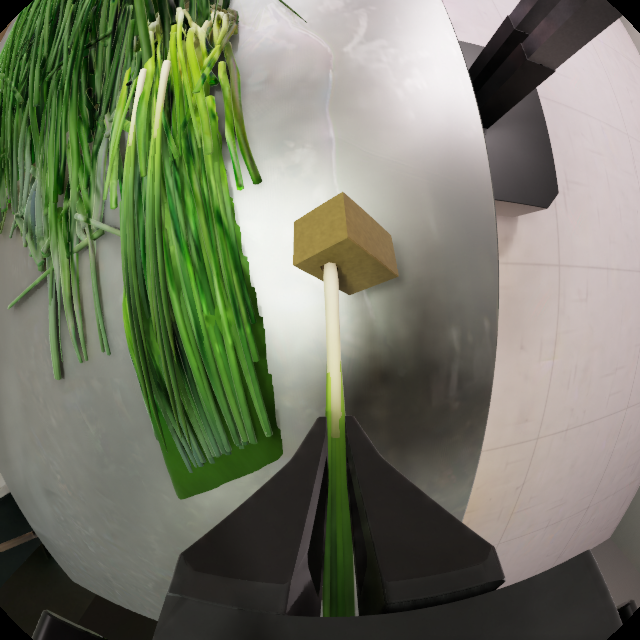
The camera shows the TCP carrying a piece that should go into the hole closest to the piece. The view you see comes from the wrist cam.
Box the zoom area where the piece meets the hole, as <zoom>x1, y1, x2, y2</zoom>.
<zoom>290, 250, 390, 350</zoom>
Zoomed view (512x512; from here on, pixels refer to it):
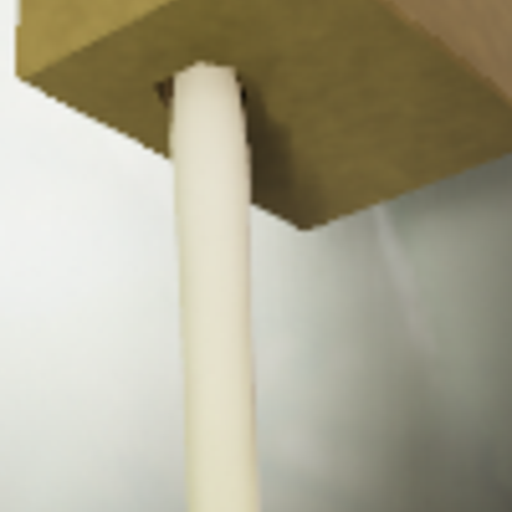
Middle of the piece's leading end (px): (206, 69)
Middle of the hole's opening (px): (200, 92)
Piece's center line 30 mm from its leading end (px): (219, 379)
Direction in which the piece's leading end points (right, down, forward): [-0.02, -0.93, 0.38]
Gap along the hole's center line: 1.0 mm
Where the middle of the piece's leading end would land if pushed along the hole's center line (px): (205, 60)
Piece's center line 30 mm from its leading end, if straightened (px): (222, 380)
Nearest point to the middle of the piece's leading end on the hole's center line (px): (201, 101)
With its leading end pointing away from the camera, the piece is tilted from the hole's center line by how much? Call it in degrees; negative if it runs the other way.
1
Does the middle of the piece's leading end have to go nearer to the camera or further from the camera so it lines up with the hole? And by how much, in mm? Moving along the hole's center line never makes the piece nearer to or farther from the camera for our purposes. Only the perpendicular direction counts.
Further, 5.5 mm
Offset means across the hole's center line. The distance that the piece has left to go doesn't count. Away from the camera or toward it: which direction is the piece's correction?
Away from the camera.
